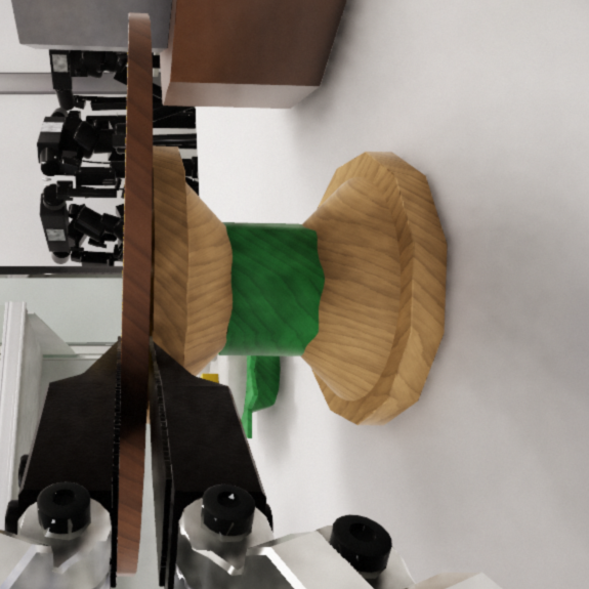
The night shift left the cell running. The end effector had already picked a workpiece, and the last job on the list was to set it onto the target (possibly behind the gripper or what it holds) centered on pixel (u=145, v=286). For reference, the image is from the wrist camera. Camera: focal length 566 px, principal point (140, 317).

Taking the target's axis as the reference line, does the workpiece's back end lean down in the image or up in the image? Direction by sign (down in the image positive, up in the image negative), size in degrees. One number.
-1
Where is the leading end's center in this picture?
(137, 299)
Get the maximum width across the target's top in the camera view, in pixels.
272
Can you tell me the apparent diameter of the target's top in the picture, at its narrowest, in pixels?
13
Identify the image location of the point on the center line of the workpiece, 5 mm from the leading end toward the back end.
(122, 299)
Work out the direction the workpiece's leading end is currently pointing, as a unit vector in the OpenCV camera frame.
[1.00, 0.02, 0.03]
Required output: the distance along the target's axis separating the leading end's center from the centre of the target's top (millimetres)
3.6
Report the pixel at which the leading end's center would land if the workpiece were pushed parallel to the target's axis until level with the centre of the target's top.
(149, 299)
